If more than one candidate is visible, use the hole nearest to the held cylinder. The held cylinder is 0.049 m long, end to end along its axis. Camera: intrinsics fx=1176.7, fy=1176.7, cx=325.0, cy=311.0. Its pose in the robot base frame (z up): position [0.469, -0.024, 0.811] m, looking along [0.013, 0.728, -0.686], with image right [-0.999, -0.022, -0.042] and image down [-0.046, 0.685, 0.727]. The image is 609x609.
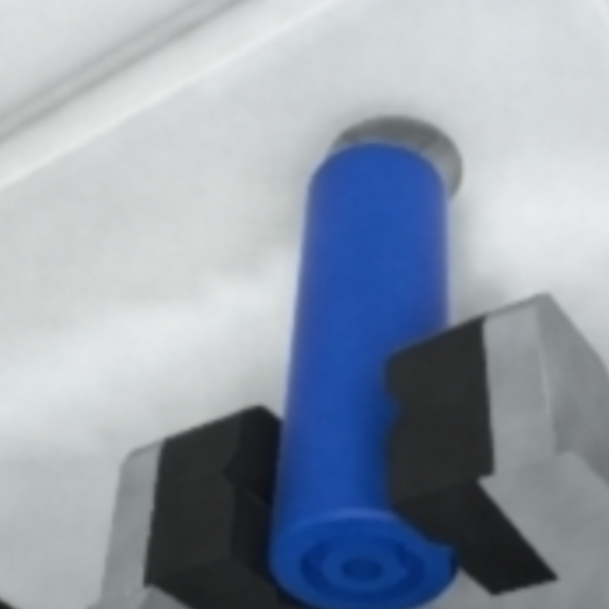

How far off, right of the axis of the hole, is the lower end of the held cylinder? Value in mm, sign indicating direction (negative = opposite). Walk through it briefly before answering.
Leading end at (376, 198), hole at (392, 173)
Gap along the axis ≈ 9.3 mm
Pushed straight in, it lands at (377, 146)
Its miss has a component of 15.4 px left
Scale that way ≈ 8.29 px/mm
Offset = 15.4 / 8.29 = 1.9 mm
Answer: -1.9
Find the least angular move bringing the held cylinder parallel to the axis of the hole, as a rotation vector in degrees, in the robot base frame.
[-2, -1, 0]
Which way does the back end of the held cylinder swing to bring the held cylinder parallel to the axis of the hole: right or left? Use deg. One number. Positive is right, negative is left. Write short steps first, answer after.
Leading end at (376, 198)
30 mm back along its center line: (369, 397)
If it were straight, that would be at (372, 403)
The difference has a component of 3.9 px left
At about 10.38 px/mm, that's 3.9 / 10.38 = 0.4 mm
Its back end leans asin(0.4 / 30) = 1° that way, so its leading end points right
Answer: 1
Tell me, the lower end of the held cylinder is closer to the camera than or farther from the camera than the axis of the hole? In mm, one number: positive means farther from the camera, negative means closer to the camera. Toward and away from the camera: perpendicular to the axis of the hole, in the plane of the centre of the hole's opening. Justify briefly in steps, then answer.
Leading end at (376, 198), hole at (392, 173)
Gap along the axis ≈ 9.3 mm
Pushed straight in, it lands at (377, 146)
Its miss has a component of 26.4 px closer to the camera
Scale that way ≈ 6.46 px/mm
Offset = 26.4 / 6.46 = 4.1 mm
Answer: -4.1
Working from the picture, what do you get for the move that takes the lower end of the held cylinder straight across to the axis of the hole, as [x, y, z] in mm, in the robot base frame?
[-2.1, 4.0, 0.0]
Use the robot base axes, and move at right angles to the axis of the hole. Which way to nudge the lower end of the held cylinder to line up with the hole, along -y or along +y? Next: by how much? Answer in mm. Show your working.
Move right ≈ 1.9 mm, along [-1.00, -0.05, 0.00]
Move farther from the camera ≈ 4.1 mm, along [-0.05, 1.00, 0.00]
y: 1.9 × -0.05 + 4.1 × 1.0 = 4.0 mm
Answer: 4.0 mm +y
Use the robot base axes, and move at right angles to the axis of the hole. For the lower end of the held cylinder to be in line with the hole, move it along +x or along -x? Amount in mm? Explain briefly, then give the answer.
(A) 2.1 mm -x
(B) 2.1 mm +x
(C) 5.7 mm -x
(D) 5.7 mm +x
Move right ≈ 1.9 mm, along [-1.00, -0.05, 0.00]
Move farther from the camera ≈ 4.1 mm, along [-0.05, 1.00, 0.00]
x: 1.9 × -1.0 + 4.1 × -0.05 = -2.1 mm
Answer: A
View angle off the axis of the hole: 40 degrees
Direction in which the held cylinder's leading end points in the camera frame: [0.06, -0.71, 0.70]
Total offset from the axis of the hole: 4.5 mm
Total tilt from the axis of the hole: 2 degrees
